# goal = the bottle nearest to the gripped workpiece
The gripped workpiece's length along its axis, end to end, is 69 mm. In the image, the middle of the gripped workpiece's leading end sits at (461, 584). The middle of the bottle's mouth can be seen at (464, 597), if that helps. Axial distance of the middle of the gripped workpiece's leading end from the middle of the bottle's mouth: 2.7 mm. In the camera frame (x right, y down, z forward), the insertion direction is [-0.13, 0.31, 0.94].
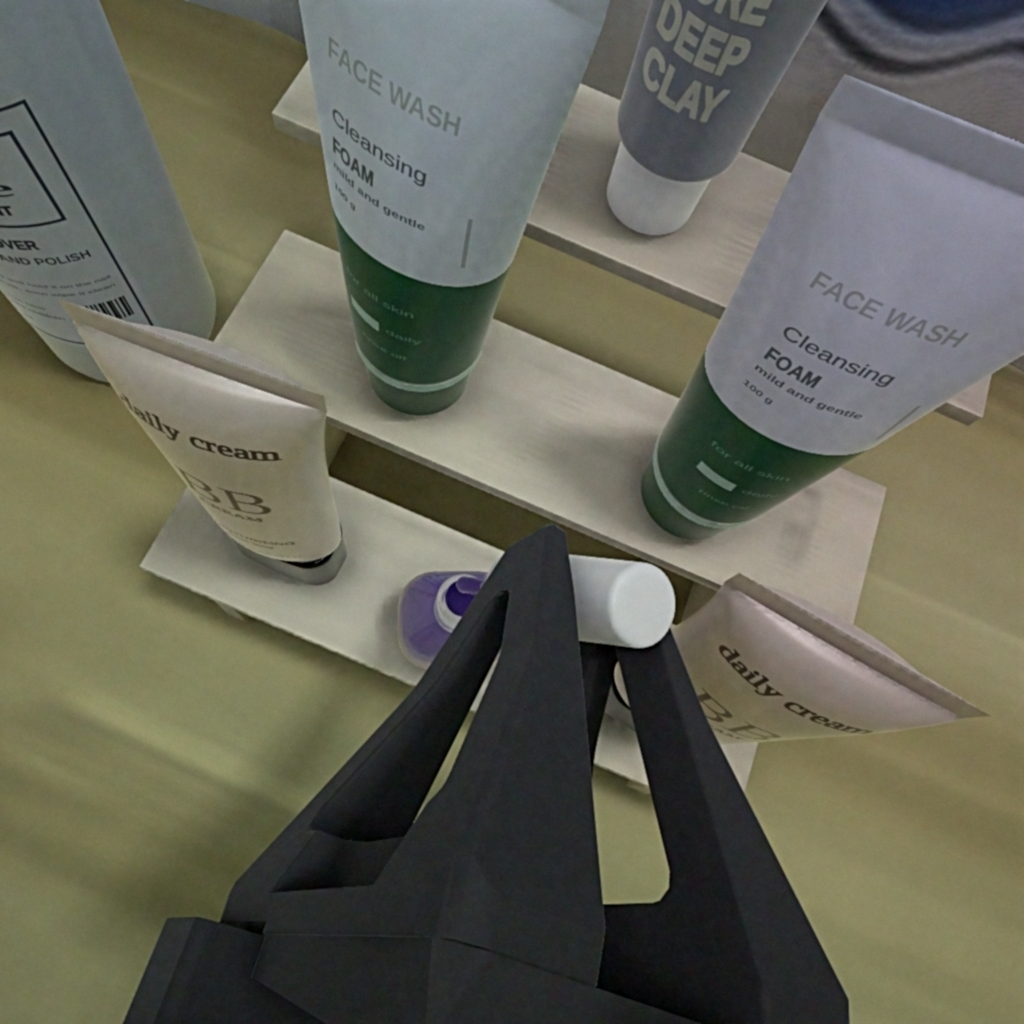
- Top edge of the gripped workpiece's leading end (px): (462, 575)
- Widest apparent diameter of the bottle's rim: 37 px
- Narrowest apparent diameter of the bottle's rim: 36 px
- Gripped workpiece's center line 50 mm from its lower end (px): (580, 598)
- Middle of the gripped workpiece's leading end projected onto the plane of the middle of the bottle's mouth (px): (460, 586)
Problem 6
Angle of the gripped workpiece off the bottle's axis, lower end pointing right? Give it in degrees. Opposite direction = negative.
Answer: -23
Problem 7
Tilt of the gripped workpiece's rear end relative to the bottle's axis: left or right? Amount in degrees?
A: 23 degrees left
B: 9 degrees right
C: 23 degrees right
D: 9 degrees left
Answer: C
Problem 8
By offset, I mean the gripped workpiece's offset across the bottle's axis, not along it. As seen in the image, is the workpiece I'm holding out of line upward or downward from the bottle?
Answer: upward
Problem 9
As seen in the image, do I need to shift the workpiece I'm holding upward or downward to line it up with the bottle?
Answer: downward
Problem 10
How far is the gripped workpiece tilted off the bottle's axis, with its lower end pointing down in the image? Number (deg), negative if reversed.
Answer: -14
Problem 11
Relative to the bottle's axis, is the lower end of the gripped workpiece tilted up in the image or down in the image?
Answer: Up
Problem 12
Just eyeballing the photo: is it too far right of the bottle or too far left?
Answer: It's too far left.
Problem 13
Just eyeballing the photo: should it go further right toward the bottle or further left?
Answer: It should go further right.
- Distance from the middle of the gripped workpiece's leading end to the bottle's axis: 2.9 mm
